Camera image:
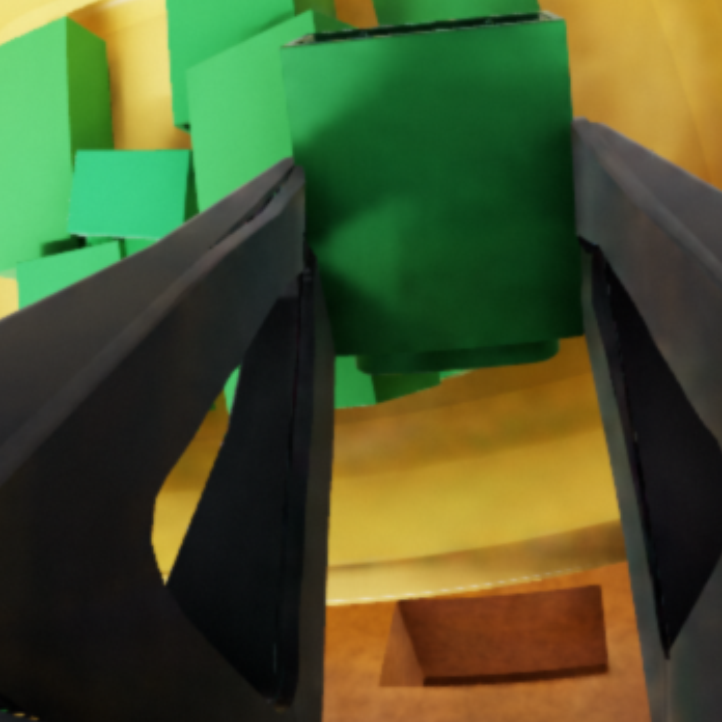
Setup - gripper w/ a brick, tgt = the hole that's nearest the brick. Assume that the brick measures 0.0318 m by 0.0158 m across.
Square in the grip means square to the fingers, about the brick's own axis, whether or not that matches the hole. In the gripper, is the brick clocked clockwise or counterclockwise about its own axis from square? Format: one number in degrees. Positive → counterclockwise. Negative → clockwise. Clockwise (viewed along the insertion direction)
0

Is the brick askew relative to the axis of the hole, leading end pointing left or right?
left

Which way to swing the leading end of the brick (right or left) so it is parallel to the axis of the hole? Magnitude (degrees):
right, 5°

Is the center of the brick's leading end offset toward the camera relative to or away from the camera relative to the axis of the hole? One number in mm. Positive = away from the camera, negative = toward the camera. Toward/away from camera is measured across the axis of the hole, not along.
2.6

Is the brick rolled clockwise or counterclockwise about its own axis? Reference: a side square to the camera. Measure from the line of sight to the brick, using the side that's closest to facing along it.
clockwise

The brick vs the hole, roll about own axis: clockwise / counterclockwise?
counterclockwise

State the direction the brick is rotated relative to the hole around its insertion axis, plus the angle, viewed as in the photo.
counterclockwise, 5°
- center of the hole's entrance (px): [494, 637]
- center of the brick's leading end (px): [457, 351]
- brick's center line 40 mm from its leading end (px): [426, 51]
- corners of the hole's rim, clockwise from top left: [395, 600], [600, 583], [609, 673], [377, 687]
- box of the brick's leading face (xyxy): [356, 326, 559, 377]
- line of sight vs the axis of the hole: 39°
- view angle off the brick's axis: 61°
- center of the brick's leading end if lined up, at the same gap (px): [426, 368]
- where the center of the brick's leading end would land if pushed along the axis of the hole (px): [517, 621]
